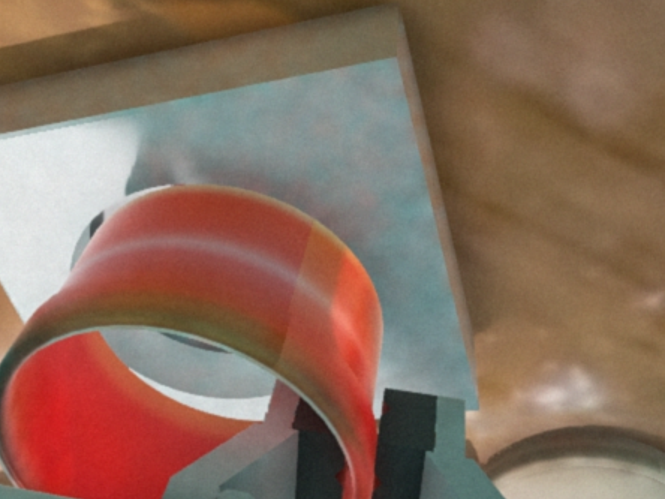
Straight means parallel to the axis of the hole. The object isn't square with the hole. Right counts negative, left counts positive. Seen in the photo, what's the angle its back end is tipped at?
5°

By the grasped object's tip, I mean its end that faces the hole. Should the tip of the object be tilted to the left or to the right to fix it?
The tip should be tilted to the left.

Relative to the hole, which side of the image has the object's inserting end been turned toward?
Right

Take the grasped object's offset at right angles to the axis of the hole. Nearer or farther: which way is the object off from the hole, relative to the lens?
Nearer

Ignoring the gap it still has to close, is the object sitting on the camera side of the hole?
Yes

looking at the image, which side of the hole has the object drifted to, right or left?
right

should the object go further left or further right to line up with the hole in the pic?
further left
